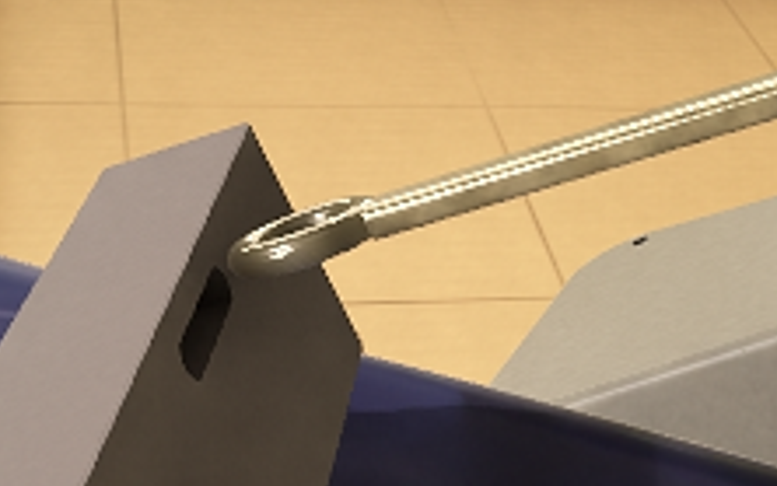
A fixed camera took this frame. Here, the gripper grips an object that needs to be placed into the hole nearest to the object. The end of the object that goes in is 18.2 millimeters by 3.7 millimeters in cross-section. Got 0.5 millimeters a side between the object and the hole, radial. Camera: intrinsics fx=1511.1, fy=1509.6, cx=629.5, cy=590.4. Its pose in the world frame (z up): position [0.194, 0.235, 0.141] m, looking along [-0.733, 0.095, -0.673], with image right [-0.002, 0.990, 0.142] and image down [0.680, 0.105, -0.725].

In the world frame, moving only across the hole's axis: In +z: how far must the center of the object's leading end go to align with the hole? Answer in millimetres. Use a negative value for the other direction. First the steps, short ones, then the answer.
Move down in the image ≈ 5.5 mm, along [0.44, 0.40, -0.81]
Move away from the camera ≈ -7.3 mm, along [-0.90, 0.19, -0.39]
z: 5.5 × -0.81 + -7.3 × -0.39 = -1.6 mm
=> -1.6

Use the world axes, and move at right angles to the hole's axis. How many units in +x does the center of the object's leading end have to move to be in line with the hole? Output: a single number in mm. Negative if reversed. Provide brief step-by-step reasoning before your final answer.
Move down in the image ≈ 5.5 mm, along [0.44, 0.40, -0.81]
Move away from the camera ≈ -7.3 mm, along [-0.90, 0.19, -0.39]
x: 5.5 × 0.44 + -7.3 × -0.9 = 9.0 mm
=> 9.0

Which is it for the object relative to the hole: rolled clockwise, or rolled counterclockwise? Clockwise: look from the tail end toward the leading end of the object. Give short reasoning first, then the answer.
Across its leading end, its midline runs from [227, 243] to [241, 275]
Matched to the hole, that would run from [226, 245] to [242, 273]
So it's rolled about 14° clockwise
=> clockwise

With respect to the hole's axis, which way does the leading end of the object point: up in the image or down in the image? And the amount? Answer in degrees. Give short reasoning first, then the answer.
Leading end at [234, 259]
50 mm back along its center line: [659, 128]
If it were straight, that would be at [661, 130]
The difference has a component of 1.5 px up in the image
At about 9.94 px/mm, that's 1.5 / 9.94 = 0.2 mm
Its tail end leans asin(0.2 / 50) = 0° that way
=> 0°

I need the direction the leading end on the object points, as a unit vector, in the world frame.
[-0.02, -0.89, -0.45]

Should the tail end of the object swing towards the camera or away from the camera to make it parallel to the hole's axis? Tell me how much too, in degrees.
away, 1°

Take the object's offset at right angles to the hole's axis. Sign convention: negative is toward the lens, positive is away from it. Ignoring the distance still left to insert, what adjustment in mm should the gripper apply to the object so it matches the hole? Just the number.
-7.3

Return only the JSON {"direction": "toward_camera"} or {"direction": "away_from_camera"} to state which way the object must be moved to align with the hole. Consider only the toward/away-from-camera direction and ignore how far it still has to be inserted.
{"direction": "toward_camera"}

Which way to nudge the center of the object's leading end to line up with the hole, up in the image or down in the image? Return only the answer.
down

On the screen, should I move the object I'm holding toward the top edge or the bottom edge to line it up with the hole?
bottom
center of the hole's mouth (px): [207, 321]
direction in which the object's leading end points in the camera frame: [-0.95, 0.22, 0.23]
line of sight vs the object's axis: 66°
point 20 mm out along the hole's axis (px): [375, 272]
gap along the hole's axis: 2.3 mm
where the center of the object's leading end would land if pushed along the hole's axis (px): [215, 265]
